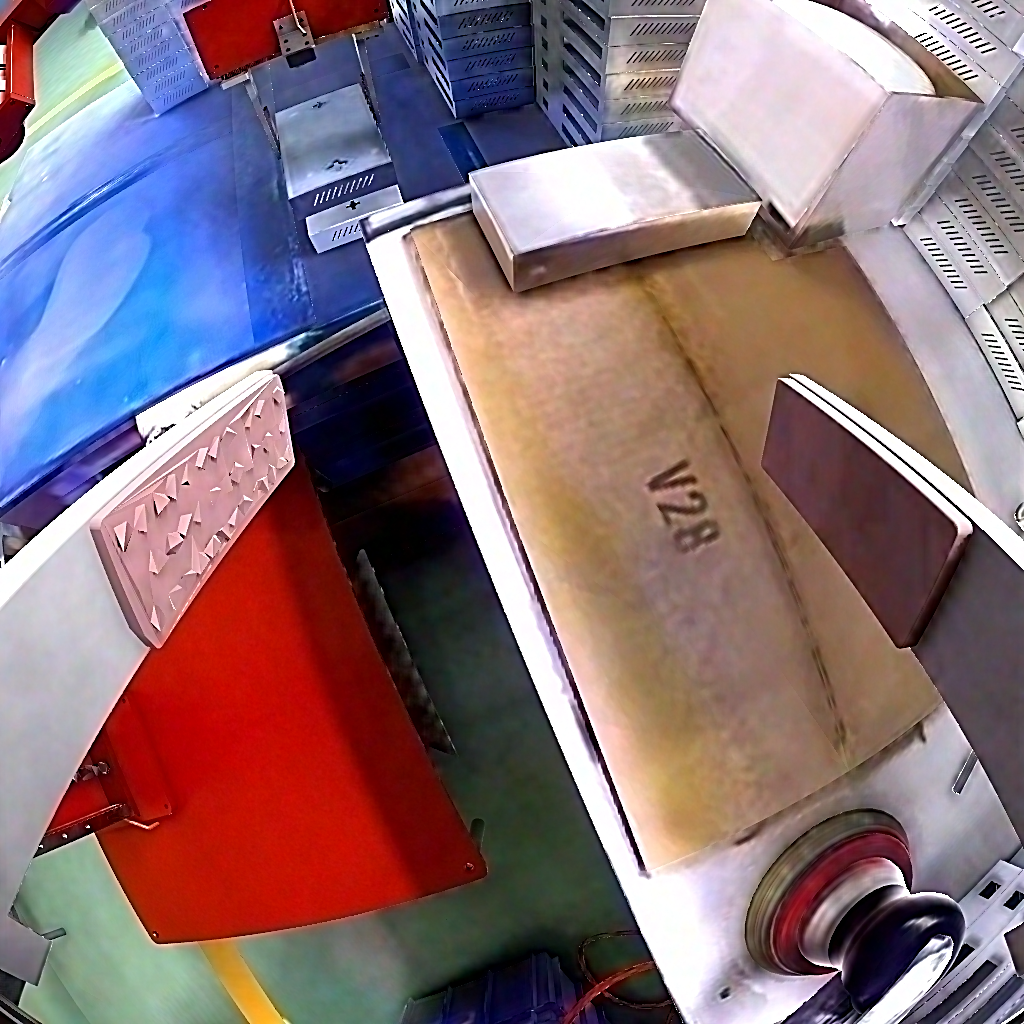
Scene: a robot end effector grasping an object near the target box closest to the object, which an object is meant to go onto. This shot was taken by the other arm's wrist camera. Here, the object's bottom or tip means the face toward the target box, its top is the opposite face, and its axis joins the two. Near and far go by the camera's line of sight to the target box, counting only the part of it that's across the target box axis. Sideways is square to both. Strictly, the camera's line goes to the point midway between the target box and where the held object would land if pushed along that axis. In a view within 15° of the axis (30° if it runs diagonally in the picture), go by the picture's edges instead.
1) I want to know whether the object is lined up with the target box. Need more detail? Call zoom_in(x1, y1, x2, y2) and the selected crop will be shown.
zoom_in(260, 0, 510, 250)
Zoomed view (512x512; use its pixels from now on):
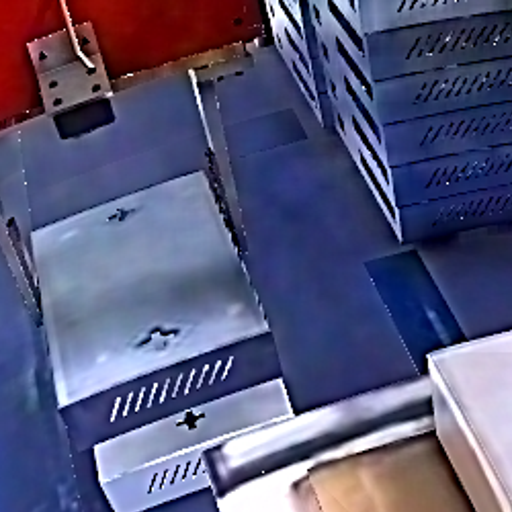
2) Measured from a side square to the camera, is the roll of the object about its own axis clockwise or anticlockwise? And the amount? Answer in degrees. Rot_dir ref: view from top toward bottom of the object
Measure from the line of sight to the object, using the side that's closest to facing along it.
2° clockwise
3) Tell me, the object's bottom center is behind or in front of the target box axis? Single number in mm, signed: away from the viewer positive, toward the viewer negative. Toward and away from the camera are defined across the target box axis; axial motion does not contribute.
-6.6
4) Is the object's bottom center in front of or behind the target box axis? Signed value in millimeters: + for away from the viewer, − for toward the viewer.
-6.6
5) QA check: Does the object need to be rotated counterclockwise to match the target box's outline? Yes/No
No
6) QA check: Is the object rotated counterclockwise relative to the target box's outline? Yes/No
Yes
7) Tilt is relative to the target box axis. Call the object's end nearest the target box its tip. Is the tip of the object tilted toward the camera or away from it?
toward
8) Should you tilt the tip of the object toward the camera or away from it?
away
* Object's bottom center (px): [151, 315]
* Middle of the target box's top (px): [169, 343]
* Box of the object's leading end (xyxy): [46, 210, 283, 452]
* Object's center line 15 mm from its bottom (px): [143, 292]
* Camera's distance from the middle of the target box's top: 57.4 cm
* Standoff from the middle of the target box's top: 26.4 mm
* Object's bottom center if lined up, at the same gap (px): [155, 306]
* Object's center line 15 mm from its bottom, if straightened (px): [143, 293]
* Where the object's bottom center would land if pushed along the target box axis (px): [166, 353]
